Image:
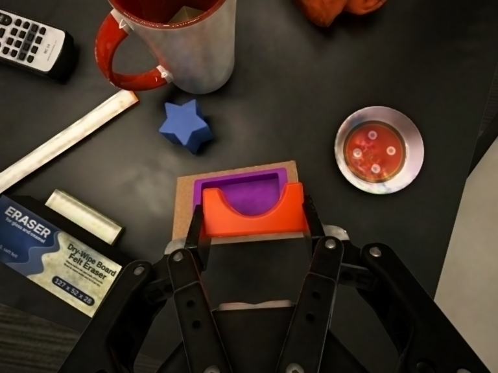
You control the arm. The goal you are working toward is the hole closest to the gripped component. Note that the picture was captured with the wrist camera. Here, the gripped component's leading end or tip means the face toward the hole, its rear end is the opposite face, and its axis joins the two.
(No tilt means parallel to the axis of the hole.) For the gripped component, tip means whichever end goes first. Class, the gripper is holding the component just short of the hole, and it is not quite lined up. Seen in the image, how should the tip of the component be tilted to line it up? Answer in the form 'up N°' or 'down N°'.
down 13°

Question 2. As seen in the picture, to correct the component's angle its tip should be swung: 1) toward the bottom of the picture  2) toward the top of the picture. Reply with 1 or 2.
1

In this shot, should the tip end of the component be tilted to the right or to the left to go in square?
It should be tilted to the right.

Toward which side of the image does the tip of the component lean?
Left

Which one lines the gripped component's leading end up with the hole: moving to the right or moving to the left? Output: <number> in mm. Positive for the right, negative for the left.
-17

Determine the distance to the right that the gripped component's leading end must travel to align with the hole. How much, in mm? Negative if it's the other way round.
-17

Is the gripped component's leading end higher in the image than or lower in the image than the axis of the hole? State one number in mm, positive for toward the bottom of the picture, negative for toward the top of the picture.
17
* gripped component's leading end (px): [255, 212]
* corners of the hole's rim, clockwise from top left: [201, 182], [278, 172], [281, 214], [199, 222]
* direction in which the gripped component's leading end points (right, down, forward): [0.06, 0.15, 0.99]
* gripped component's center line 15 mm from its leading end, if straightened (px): [249, 205]
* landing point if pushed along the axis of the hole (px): [259, 217]
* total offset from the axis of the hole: 24 mm
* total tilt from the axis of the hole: 17°
